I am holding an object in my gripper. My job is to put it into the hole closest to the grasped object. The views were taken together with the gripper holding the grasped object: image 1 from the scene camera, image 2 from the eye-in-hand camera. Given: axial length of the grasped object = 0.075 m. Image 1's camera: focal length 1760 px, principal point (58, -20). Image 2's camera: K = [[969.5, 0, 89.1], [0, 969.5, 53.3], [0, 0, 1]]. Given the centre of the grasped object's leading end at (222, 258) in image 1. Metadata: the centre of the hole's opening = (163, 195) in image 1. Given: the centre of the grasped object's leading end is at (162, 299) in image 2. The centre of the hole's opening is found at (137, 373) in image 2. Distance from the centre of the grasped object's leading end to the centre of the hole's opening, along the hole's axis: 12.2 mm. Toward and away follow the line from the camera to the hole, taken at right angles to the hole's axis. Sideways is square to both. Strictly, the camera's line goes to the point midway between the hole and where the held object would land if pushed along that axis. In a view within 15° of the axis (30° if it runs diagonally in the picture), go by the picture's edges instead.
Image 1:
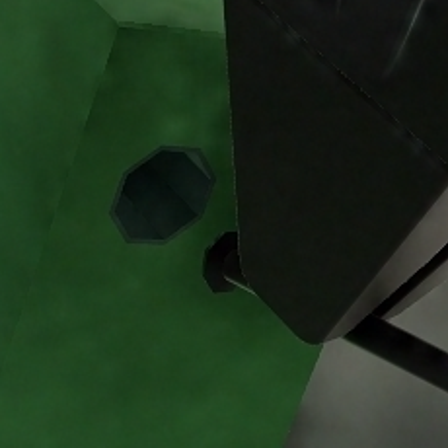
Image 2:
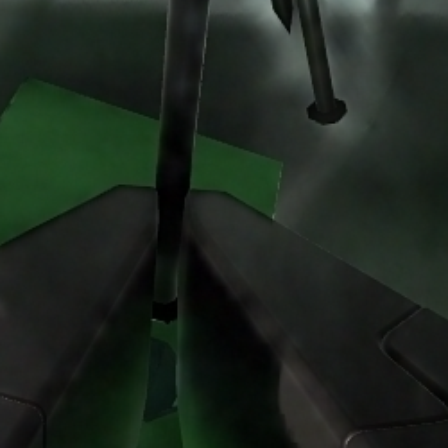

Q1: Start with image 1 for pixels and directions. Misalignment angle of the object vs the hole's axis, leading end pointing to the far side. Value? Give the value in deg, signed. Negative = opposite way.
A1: 0
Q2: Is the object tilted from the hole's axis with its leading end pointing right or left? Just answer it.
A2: Left
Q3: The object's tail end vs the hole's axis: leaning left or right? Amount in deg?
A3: 15 deg right
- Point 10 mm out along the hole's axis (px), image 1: (210, 247)
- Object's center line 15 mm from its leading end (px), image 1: (331, 314)
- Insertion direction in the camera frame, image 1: [-0.42, -0.41, 0.81]
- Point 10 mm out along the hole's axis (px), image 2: (159, 313)
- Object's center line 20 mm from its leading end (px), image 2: (173, 178)
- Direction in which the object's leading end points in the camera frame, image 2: [0.00, 0.73, 0.68]
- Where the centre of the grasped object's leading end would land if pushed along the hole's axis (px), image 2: (135, 372)
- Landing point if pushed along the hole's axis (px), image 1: (165, 195)
